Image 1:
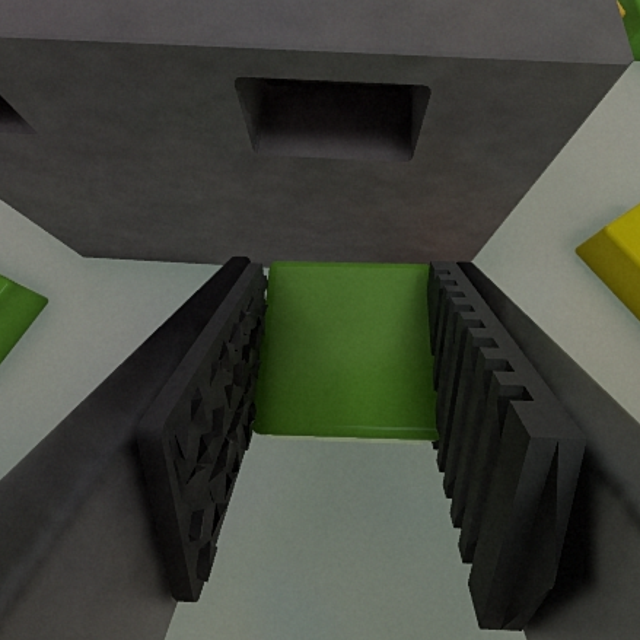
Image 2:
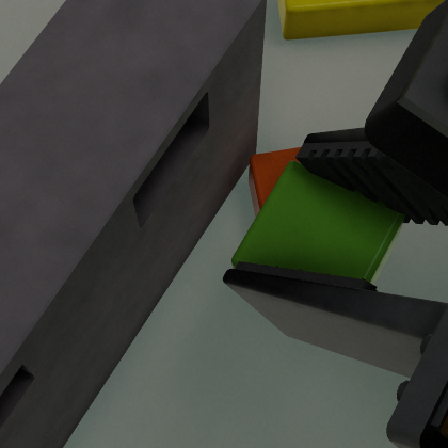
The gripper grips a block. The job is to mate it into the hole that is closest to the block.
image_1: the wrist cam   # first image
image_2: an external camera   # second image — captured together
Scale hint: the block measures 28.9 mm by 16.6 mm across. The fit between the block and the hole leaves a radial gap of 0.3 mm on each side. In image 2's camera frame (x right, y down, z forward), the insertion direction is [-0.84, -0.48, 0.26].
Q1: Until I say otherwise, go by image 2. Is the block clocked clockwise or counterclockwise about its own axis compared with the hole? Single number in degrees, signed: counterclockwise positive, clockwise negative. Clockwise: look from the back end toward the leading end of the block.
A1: 1
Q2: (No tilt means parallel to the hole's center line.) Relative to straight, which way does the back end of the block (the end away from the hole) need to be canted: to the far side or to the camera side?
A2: Far side
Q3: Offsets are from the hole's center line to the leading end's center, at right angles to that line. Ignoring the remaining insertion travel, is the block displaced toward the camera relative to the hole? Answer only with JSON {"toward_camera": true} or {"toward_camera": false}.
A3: {"toward_camera": false}
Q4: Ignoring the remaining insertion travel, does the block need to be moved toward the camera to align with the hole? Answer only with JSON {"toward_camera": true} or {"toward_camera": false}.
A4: {"toward_camera": true}
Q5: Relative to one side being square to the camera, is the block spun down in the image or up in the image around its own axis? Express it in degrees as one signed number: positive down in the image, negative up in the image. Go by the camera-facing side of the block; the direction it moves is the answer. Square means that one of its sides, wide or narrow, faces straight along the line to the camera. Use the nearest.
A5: -20
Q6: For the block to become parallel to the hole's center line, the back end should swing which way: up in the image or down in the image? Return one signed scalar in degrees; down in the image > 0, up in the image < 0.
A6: 3
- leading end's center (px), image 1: x=349, y=279
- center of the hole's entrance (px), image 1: x=332, y=124
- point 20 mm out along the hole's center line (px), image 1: x=323, y=230
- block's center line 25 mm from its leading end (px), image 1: x=347, y=415
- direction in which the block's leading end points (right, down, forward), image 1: [0.03, -0.91, 0.42]
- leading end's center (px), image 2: x=261, y=221
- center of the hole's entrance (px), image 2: x=173, y=161
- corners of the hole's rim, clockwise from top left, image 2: x=208, y=89, x=209, y=128, x=140, y=229, x=132, y=198
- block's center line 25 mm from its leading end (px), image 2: x=359, y=269
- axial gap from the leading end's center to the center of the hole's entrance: 2.00 cm
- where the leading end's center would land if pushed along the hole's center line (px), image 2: x=188, y=181
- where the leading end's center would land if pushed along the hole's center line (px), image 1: x=354, y=192
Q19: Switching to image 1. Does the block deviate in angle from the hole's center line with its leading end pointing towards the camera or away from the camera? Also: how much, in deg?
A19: away, 4°
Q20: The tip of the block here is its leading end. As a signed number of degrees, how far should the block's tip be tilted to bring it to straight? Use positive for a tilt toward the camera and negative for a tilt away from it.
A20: +4°
